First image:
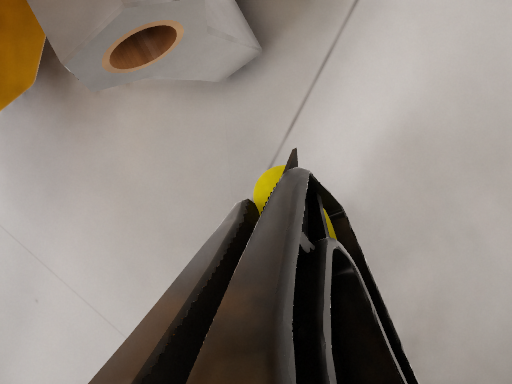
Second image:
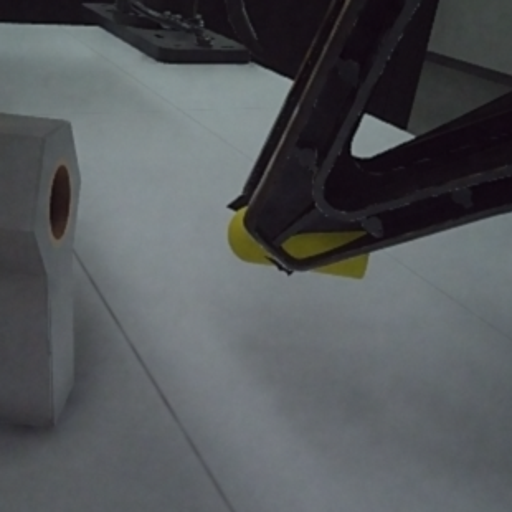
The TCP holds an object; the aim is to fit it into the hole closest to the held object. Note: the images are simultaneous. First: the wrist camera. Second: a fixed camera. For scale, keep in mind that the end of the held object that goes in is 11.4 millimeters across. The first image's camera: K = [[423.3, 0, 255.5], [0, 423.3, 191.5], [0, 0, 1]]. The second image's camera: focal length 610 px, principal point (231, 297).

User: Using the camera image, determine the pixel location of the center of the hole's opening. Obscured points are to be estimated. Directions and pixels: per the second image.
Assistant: (60, 202)
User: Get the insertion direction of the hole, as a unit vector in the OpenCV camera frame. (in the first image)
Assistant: [-0.48, -0.88, 0.01]
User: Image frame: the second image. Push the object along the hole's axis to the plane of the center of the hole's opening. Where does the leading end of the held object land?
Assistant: (73, 215)
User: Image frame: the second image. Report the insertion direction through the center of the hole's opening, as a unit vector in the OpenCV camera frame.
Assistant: [-0.99, -0.11, -0.02]
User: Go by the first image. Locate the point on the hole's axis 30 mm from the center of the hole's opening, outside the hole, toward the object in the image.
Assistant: (230, 205)
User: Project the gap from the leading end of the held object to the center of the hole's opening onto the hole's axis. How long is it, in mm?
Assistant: 27.8 mm
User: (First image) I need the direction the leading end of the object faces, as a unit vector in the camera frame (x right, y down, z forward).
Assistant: [-0.39, -0.92, 0.03]
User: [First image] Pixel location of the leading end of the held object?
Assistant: (272, 167)
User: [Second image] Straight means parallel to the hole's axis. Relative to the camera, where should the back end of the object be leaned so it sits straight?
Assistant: Away from the camera
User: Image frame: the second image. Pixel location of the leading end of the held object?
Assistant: (227, 232)
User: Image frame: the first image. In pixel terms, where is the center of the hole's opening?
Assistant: (144, 48)
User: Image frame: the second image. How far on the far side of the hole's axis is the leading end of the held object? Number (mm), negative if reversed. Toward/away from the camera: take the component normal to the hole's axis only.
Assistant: +9.1
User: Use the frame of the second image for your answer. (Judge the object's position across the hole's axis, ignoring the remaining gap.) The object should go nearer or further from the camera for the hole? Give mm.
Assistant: Nearer, 9.1 mm.
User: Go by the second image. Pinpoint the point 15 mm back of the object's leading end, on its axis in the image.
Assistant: (311, 239)
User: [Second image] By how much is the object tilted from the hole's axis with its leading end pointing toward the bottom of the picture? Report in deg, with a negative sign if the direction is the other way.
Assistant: +1.3
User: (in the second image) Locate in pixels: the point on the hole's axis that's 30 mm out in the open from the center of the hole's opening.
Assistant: (242, 222)
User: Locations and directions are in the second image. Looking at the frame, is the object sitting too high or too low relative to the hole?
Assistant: Too low
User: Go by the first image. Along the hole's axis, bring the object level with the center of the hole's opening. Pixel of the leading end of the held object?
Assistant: (193, 24)
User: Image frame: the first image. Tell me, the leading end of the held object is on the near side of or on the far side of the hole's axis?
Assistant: Far side
